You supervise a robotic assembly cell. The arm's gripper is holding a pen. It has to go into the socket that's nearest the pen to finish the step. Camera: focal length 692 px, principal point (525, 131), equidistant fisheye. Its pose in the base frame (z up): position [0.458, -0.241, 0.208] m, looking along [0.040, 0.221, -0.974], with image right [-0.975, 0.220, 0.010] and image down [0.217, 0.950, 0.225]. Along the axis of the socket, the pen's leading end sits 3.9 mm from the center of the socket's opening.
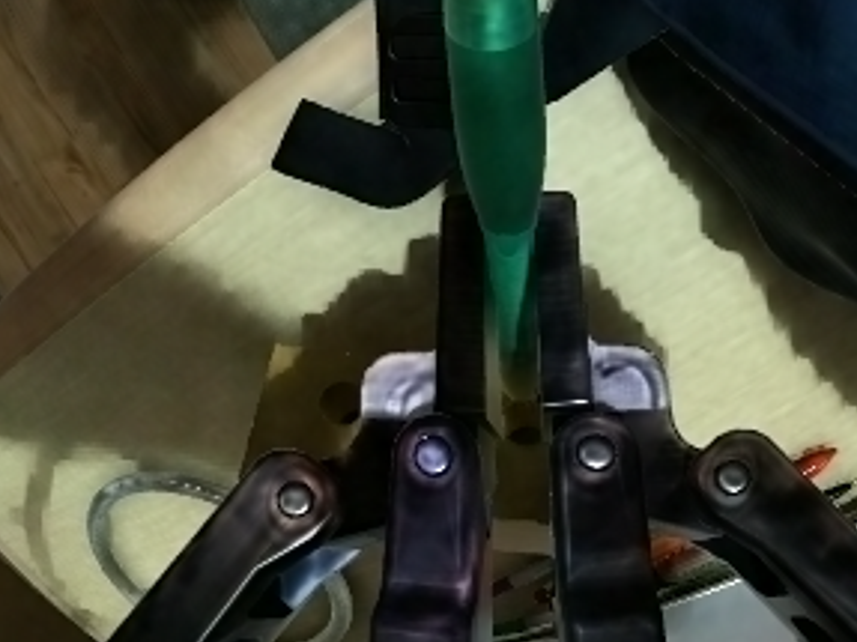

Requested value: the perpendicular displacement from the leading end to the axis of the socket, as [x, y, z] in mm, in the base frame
[0.2, 3.7, 5.9]
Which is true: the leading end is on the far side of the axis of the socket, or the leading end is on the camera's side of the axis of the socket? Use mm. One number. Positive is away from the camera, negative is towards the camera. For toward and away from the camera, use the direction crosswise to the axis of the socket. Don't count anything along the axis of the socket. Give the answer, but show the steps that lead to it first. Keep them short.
Leading end at (524, 392), socket at (526, 422)
Gap along the axis ≈ 3.9 mm
Pushed straight in, it lands at (524, 398)
Its miss has a component of 23.7 px away from the camera
Scale that way ≈ 3.41 px/mm
Offset = 23.7 / 3.41 = 7.0 mm
Answer: 7.0
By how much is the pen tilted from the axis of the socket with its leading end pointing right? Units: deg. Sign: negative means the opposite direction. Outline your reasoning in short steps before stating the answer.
Leading end at (524, 392)
50 mm back along its center line: (516, 312)
If it were straight, that would be at (520, 296)
The difference has a component of 4.2 px left
At about 4.96 px/mm, that's 4.2 / 4.96 = 0.8 mm
Its tail end leans asin(0.8 / 50) = 1° that way, so its leading end points right
Answer: 1
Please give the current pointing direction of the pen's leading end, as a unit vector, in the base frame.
[0.14, 0.79, -0.59]
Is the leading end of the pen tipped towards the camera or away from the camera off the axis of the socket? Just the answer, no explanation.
away
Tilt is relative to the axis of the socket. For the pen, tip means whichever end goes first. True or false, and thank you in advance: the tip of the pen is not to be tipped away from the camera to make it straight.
True
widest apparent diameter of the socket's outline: 51 px
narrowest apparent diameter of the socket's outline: 46 px
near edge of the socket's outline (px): (527, 445)
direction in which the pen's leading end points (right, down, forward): [0.03, 0.65, 0.76]
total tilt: 4 degrees
